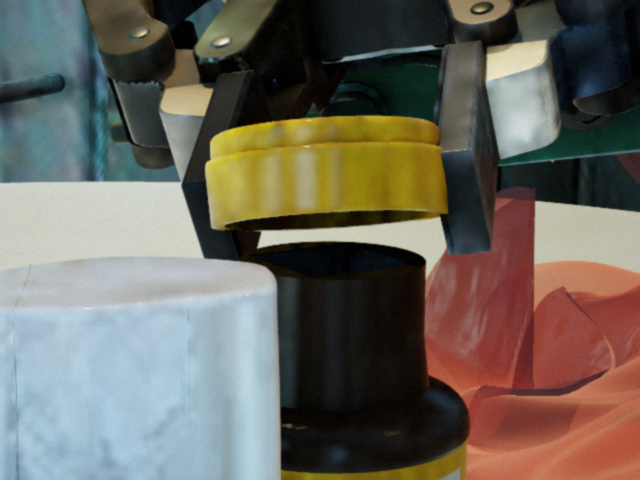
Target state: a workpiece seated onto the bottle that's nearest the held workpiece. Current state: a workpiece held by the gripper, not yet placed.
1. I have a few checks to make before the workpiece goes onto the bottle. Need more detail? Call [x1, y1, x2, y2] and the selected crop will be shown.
[110, 40, 500, 430]
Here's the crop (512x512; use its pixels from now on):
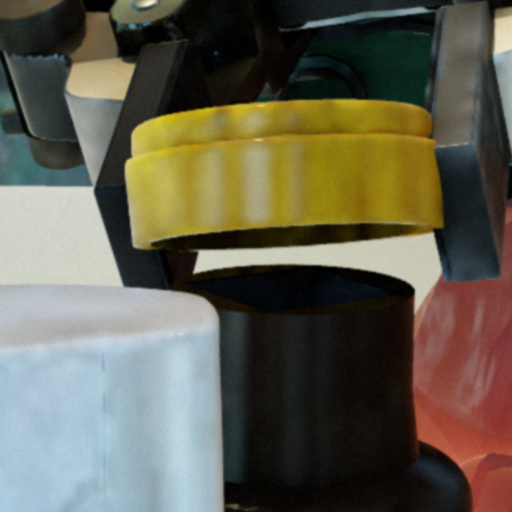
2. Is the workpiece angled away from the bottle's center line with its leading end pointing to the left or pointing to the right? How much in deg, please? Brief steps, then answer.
Leading end at (288, 237)
10 mm back along its center line: (283, 159)
If it were straight, that would be at (288, 160)
The difference has a component of 4.9 px to the left
At about 7.82 px/mm, that's 4.9 / 7.82 = 0.6 mm
Its back end leans asin(0.6 / 10) = 3° that way, so its leading end points to the right
So: 3 degrees right
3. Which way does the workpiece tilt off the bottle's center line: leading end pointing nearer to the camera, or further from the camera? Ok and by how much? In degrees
15 degrees nearer
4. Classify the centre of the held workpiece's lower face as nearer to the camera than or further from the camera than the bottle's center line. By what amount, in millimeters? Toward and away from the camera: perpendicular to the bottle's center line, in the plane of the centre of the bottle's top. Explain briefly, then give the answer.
Leading end at (288, 237), bottle at (292, 287)
Gap along the axis ≈ 6.5 mm
Pushed straight on, it lands at (287, 287)
Its miss has a component of 0.3 px further from the camera
Scale that way ≈ 1.64 px/mm
Offset = 0.3 / 1.64 = 0.2 mm
So: 0.2 mm further
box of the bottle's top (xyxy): [169, 263, 414, 314]
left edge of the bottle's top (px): (168, 287)
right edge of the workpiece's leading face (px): (443, 228)
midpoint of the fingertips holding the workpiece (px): (293, 242)
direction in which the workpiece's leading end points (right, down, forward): [0.06, 1.00, -0.06]
